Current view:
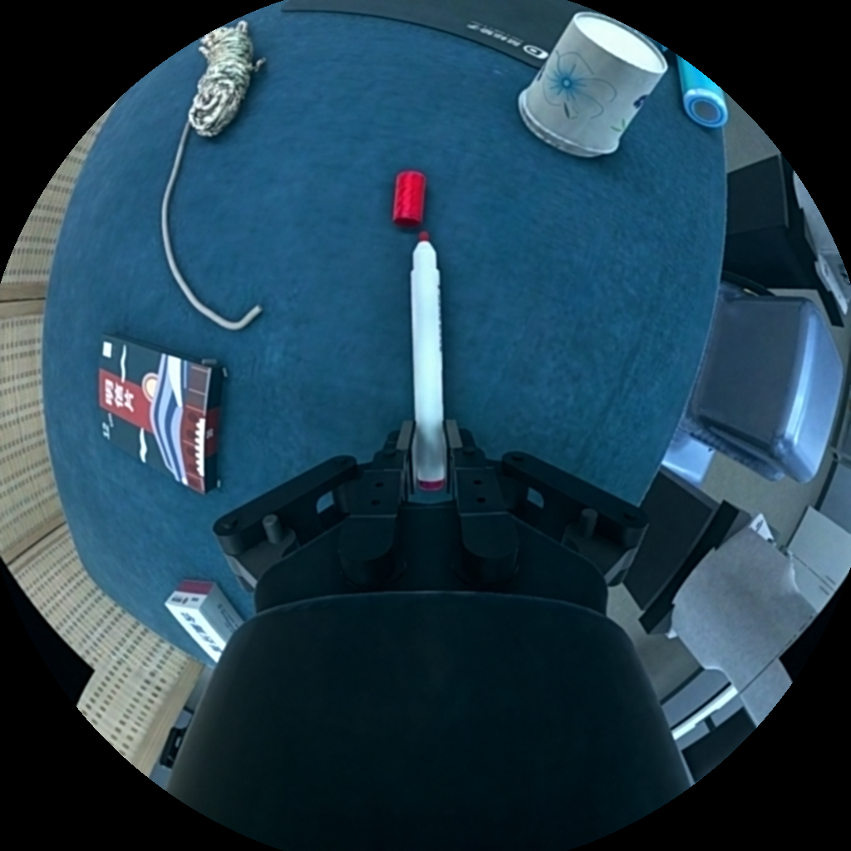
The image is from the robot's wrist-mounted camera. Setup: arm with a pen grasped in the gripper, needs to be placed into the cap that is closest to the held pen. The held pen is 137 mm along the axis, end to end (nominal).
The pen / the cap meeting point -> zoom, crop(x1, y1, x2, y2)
crop(360, 200, 460, 300)
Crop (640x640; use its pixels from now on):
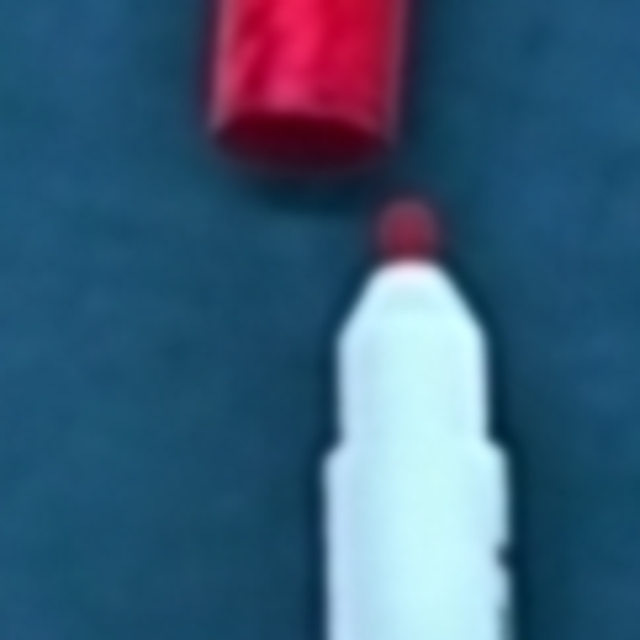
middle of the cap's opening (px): (302, 145)
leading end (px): (406, 207)
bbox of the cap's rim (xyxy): [224, 118, 379, 171]
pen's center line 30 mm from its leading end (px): (417, 528)
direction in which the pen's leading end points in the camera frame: [-0.03, -0.99, -0.13]
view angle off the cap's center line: 69°
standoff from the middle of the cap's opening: 7.3 mm
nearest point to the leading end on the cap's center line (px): (296, 220)
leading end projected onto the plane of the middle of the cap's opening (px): (412, 131)
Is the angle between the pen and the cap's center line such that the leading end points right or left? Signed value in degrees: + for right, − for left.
-5
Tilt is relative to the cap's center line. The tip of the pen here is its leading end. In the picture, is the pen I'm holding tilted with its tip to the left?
Yes
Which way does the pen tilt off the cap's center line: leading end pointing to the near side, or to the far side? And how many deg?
far side, 9°
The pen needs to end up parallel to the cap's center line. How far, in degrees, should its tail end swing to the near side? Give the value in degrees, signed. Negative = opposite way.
-9
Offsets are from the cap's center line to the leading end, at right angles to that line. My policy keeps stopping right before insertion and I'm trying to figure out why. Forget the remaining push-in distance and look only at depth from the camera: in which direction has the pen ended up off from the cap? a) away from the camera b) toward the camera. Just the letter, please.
b
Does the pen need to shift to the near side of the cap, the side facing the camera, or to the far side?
far
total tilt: 10°
